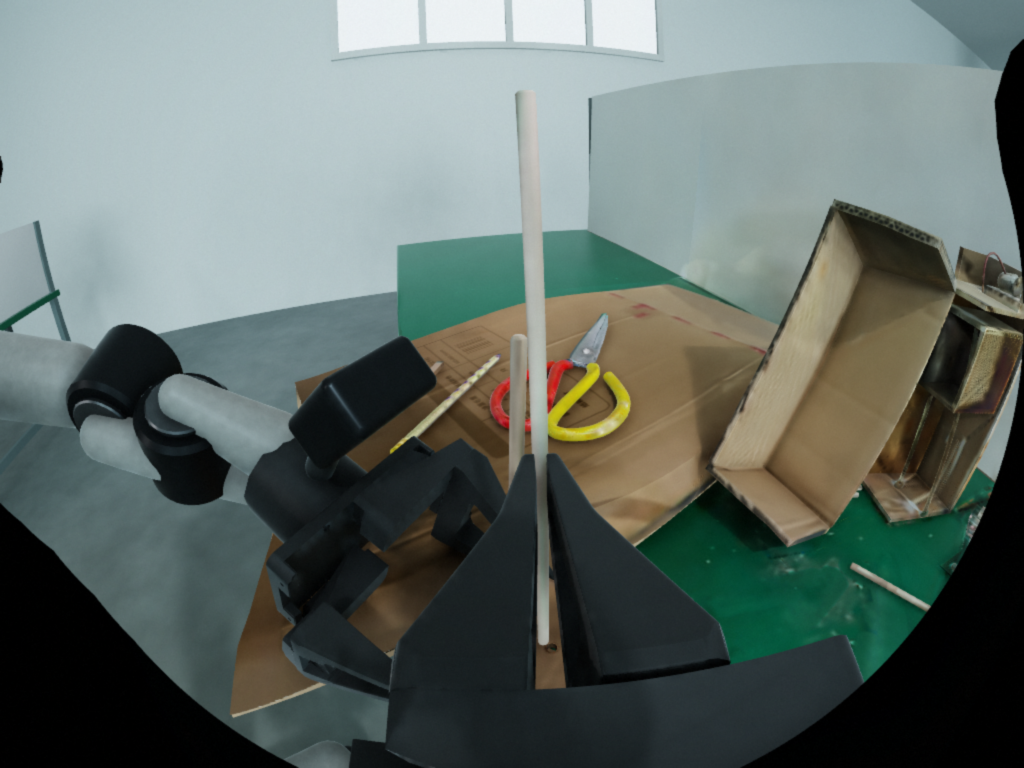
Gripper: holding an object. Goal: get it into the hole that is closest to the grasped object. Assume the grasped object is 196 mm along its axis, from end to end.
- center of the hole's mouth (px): (551, 647)
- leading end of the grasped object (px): (543, 641)
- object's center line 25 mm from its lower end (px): (543, 610)
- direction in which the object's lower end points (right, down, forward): [0.05, 0.88, 0.48]

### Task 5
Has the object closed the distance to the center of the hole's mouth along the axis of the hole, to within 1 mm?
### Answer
no
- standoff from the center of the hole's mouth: 0.0026 m
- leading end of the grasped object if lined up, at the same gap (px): (552, 645)
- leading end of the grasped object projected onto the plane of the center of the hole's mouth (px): (543, 644)

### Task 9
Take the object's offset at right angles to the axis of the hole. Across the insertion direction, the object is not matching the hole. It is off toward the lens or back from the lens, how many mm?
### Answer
Back from the lens, 1.7 mm.

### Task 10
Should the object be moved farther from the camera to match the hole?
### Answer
No

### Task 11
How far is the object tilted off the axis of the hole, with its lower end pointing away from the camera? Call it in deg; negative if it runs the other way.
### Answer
-0.1

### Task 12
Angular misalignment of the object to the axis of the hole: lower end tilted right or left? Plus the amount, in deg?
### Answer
1.1 deg right
